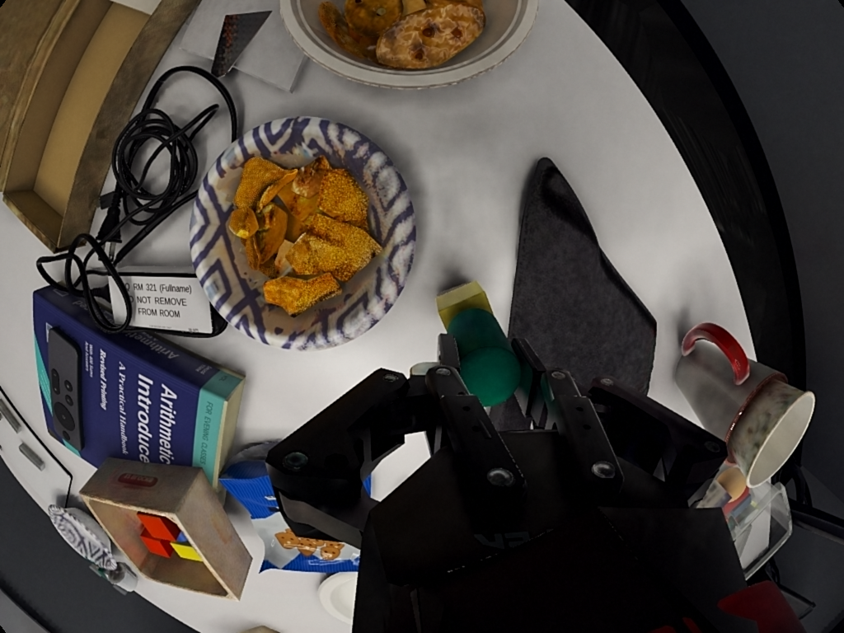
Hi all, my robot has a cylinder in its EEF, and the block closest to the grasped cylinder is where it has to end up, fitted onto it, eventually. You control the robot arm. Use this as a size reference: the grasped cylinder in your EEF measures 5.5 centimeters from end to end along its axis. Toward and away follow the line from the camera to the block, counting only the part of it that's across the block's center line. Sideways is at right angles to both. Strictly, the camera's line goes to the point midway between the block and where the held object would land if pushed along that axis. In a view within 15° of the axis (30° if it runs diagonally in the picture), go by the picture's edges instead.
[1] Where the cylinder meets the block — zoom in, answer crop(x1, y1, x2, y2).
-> crop(400, 270, 530, 400)
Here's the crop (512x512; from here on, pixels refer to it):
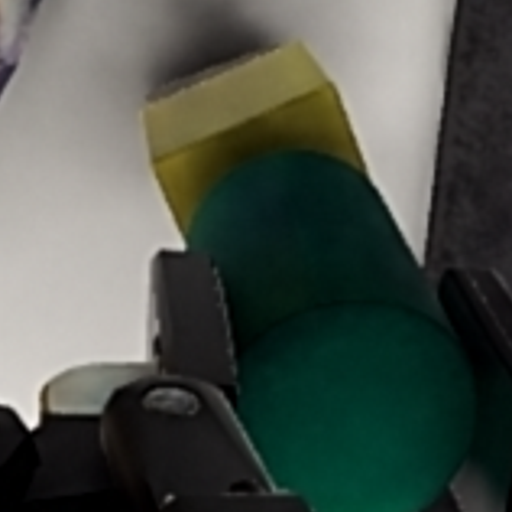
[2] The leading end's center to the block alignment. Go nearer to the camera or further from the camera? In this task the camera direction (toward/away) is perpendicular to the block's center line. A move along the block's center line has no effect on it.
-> nearer
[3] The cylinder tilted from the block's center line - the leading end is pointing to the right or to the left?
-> right
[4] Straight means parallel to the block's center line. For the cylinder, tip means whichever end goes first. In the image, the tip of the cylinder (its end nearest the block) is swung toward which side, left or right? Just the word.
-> right
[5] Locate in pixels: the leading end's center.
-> [289, 248]
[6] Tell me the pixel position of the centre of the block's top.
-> [277, 209]
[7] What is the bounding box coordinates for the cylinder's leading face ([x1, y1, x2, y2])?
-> [184, 147, 393, 343]
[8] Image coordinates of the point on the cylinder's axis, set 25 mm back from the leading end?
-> [313, 320]
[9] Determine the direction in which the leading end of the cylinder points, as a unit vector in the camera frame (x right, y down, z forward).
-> [0.01, -0.33, 0.94]
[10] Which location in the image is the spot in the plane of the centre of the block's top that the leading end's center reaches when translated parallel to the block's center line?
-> [280, 231]
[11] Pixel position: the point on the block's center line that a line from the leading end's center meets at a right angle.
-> [286, 225]
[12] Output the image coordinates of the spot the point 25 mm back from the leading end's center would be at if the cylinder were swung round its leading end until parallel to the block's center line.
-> [325, 316]
